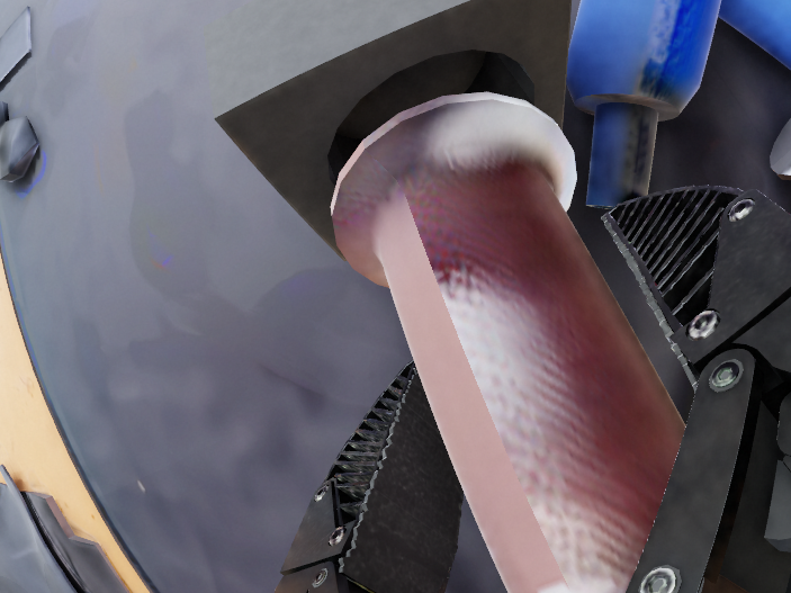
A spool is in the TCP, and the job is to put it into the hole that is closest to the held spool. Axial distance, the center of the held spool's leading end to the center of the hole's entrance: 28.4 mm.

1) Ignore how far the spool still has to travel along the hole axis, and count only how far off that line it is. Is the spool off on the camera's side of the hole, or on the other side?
the camera's side

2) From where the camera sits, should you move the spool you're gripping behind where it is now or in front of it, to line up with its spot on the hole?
Behind

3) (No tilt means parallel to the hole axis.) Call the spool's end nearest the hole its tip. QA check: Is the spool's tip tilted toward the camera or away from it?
The tip is tilted 18.1° away from the camera.

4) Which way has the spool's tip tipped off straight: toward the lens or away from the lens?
Away from the lens, by 18.1°.

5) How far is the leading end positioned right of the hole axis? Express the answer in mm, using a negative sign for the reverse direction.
-4.0

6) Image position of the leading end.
[457, 203]

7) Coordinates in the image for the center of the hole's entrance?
[436, 139]

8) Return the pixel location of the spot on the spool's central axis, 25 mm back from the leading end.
[482, 262]

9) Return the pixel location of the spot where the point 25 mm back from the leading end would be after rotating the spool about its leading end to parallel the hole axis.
[494, 270]

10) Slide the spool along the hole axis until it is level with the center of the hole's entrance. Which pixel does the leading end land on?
[422, 136]

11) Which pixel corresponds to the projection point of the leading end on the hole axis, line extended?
[472, 203]
